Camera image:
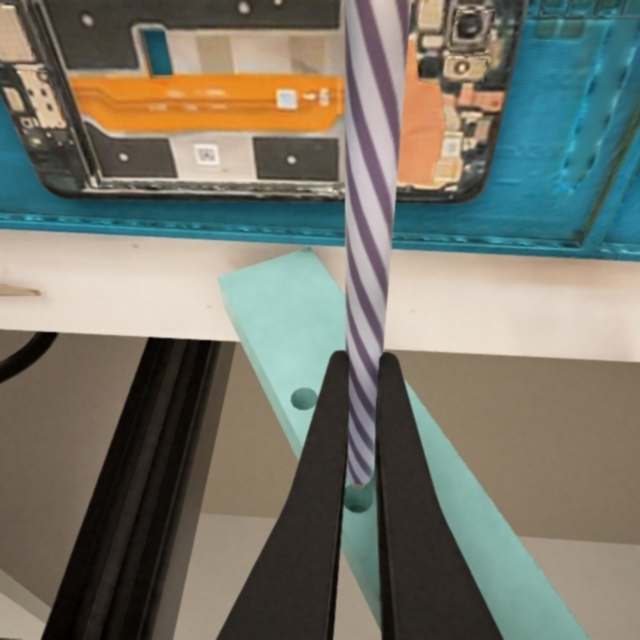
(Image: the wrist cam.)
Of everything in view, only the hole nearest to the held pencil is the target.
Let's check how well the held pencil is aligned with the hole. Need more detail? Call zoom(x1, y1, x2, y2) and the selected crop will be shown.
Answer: zoom(290, 410, 420, 540)
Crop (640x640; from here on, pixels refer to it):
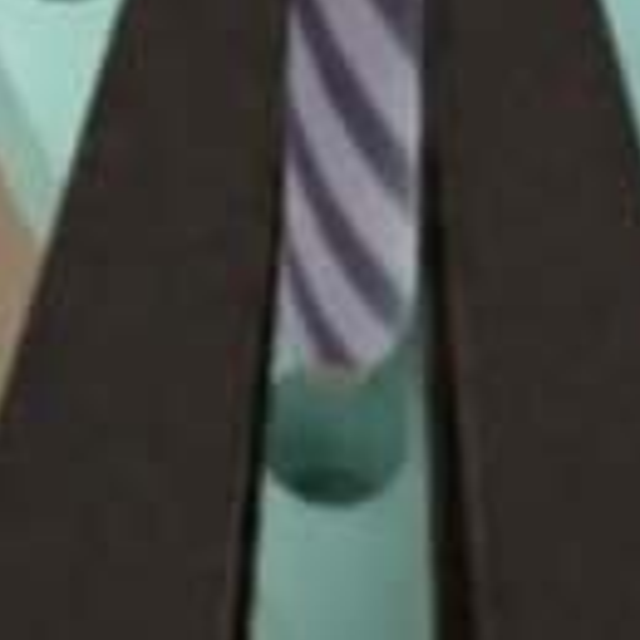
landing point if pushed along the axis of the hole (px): (334, 401)
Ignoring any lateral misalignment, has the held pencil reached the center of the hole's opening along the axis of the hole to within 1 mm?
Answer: no
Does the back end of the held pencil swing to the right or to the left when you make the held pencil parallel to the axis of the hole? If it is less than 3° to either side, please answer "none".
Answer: none
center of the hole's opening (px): (332, 431)
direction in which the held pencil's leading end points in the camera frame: [0.04, 0.66, 0.75]
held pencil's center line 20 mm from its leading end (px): (341, 202)
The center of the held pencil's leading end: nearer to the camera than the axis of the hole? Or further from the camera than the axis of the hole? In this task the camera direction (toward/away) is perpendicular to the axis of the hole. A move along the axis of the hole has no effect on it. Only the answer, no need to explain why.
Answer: further
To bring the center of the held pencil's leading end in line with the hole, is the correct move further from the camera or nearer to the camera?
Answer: nearer
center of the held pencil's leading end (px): (335, 370)
